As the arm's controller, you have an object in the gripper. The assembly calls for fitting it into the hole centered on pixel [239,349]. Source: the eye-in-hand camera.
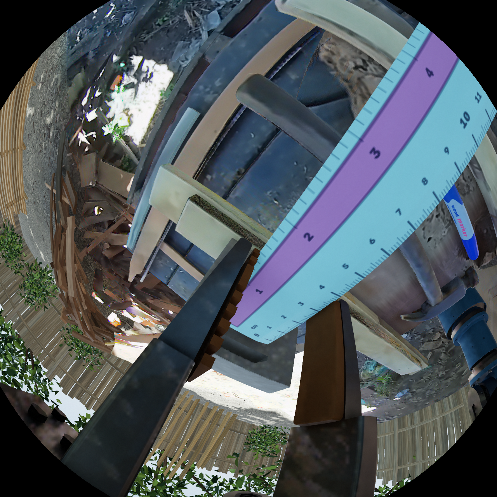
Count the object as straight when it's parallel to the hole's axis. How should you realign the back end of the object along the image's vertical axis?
Tilt it up

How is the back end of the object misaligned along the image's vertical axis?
Tilted down

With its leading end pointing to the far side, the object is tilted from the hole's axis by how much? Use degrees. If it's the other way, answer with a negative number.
4

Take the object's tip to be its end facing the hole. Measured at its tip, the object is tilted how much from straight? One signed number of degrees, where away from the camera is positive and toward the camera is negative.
+4°

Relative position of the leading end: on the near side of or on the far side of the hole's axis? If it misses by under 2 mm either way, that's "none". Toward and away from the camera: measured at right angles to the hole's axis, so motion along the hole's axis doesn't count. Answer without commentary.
Near side
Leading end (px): (240, 331)
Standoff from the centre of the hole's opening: 18.9 mm
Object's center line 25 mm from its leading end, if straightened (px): (271, 302)
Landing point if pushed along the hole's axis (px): (224, 345)
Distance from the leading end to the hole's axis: 8.4 mm
